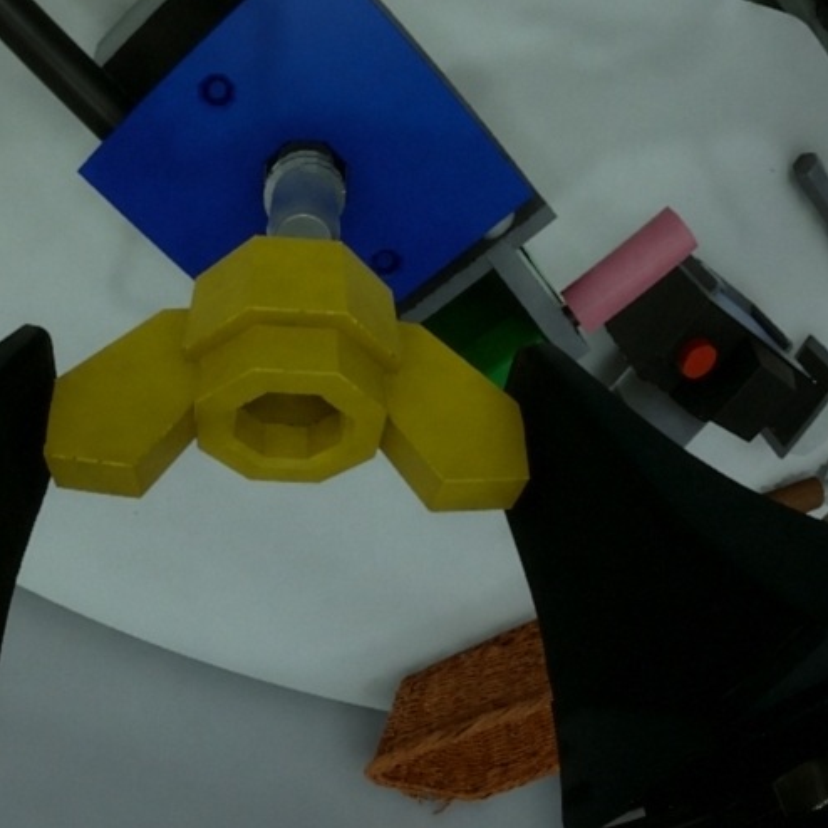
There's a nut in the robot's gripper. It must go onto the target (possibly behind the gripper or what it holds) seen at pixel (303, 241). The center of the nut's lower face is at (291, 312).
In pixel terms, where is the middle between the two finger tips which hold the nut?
(288, 389)

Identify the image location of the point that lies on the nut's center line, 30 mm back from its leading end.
(288, 450)

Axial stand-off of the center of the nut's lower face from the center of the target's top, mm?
24.8 mm

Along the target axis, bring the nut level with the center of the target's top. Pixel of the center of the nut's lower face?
(294, 250)

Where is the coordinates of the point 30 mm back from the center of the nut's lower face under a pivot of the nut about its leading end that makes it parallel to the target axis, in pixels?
(285, 426)

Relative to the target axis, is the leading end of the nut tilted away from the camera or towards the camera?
Towards

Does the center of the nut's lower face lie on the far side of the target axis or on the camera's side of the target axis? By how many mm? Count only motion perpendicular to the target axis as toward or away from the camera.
Far side, 2.3 mm
